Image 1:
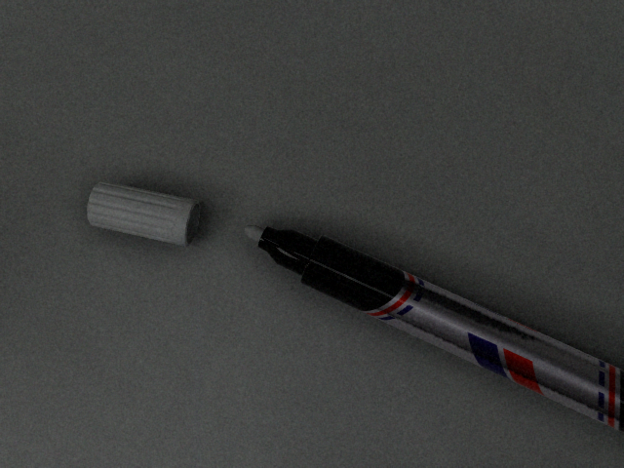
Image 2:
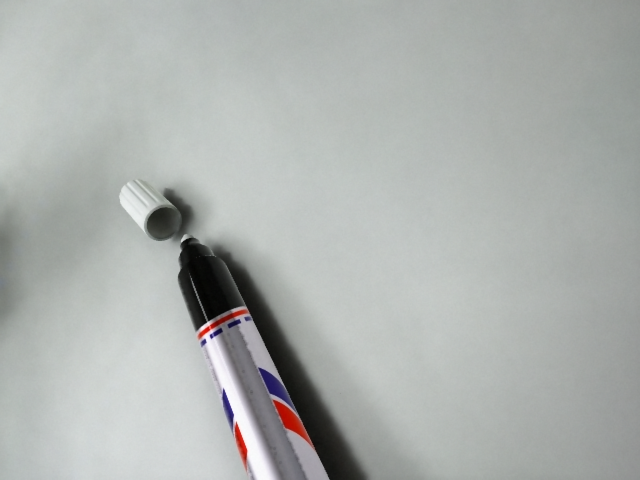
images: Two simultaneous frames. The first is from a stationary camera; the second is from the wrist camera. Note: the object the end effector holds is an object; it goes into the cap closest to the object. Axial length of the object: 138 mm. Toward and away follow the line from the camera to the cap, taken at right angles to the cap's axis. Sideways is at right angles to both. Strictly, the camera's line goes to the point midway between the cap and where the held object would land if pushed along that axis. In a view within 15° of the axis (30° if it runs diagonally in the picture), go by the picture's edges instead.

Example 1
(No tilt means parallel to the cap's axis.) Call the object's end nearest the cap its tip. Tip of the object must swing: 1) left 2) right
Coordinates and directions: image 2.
1
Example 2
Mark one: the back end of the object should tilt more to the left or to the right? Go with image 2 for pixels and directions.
right
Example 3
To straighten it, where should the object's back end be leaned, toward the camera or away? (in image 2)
It should be leaned toward the camera.
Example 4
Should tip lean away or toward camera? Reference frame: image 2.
away
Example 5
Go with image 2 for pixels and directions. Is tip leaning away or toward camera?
toward
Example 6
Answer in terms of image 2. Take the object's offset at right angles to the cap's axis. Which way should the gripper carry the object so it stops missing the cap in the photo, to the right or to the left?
It should carry it to the left.
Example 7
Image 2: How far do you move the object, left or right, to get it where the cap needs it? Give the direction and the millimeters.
2.3 mm left
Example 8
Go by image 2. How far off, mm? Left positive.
-2.3 mm
